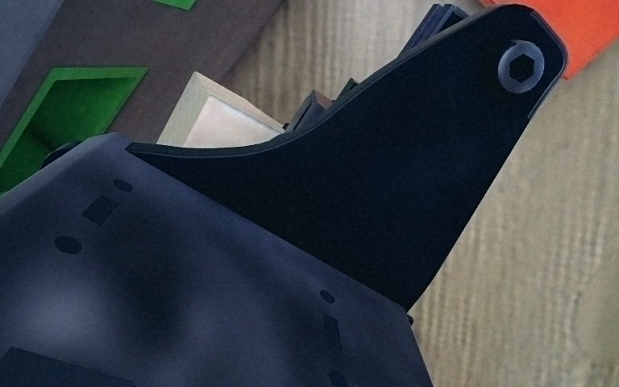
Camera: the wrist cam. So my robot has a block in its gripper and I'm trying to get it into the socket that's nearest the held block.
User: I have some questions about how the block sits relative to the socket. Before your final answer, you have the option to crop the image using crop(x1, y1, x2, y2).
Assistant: crop(0, 0, 350, 350)
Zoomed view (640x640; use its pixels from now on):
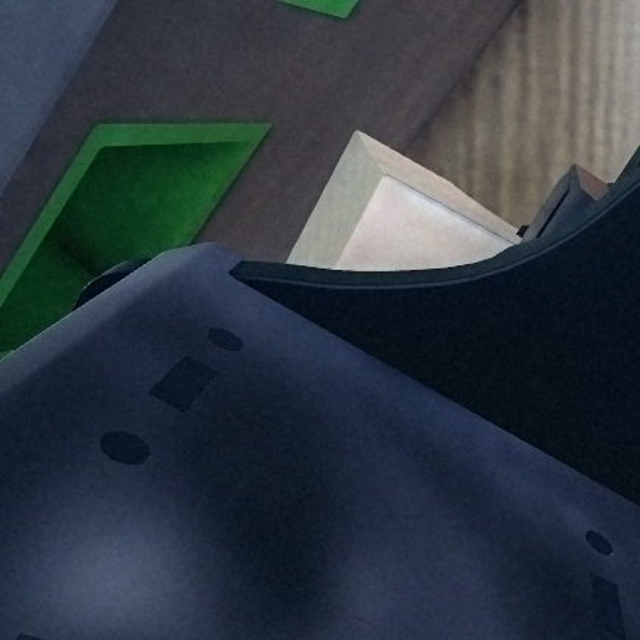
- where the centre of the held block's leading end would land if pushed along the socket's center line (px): [182, 147]
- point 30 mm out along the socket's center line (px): [302, 400]
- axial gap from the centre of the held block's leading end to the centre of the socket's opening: 20.1 mm
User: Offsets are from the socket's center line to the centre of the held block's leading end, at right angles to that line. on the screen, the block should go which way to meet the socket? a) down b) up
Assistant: a
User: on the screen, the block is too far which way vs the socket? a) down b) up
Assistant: b
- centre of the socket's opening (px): [119, 242]
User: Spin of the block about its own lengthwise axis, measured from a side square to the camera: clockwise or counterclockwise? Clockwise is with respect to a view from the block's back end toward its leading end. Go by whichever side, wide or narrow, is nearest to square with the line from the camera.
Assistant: counterclockwise
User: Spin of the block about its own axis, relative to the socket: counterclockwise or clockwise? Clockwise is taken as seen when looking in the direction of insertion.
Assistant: clockwise
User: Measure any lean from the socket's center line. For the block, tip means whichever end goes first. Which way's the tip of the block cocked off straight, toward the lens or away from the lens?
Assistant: Toward
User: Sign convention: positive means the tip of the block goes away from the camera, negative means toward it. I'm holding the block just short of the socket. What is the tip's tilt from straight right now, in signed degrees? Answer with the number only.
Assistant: -23.8
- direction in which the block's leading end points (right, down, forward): [-0.80, -0.39, -0.46]
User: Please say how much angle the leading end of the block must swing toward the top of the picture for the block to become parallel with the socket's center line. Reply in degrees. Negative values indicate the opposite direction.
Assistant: 17.8
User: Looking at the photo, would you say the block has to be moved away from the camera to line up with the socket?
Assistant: Yes
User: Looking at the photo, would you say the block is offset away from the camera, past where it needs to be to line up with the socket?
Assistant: No
